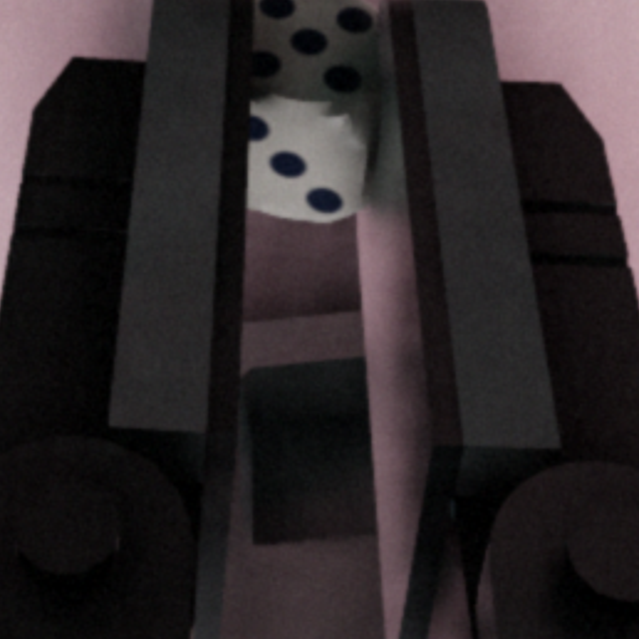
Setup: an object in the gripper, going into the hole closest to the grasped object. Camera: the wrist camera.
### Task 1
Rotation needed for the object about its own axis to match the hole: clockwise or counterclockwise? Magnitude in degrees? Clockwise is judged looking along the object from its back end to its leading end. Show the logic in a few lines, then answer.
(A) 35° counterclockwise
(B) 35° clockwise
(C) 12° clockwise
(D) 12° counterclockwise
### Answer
Across its leading end, its midline runs from x=216, y=143 to x=377, y=174
Matched to the hole, that would run from x=214, y=156 to x=377, y=161
So it's rolled about 12° clockwise
Final answer: D
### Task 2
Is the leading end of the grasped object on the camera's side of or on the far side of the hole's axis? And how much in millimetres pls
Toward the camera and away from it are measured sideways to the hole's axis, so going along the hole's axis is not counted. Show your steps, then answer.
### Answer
Leading end at x=296, y=158, hole at x=345, y=443
Gap along the axis ≈ 33.1 mm
Pushed straight in, it lands at x=347, y=462
Its miss has a component of 19.3 px towards the camera
Scale that way ≈ 10.58 px/mm
Offset = 19.3 / 10.58 = 1.8 mm
Final answer: 1.8 mm to the camera's side
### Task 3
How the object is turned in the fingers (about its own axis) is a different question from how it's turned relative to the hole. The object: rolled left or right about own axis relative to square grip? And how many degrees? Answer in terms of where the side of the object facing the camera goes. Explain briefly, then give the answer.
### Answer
Across its leading end, its midline runs from x=216, y=143 to x=377, y=174
Square in the fingers, that would run from x=214, y=154 to x=377, y=163
So it's rolled about 10° left
Final answer: 10° left
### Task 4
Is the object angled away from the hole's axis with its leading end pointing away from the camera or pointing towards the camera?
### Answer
Away
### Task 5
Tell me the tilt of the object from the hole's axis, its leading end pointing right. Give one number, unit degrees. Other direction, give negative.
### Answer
-11
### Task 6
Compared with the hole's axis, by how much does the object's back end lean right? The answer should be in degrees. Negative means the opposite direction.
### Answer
11
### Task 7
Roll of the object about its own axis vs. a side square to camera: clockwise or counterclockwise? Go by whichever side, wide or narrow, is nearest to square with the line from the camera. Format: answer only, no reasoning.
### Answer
Clockwise
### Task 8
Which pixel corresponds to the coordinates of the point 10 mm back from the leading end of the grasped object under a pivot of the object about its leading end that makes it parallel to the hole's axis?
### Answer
x=278, y=51
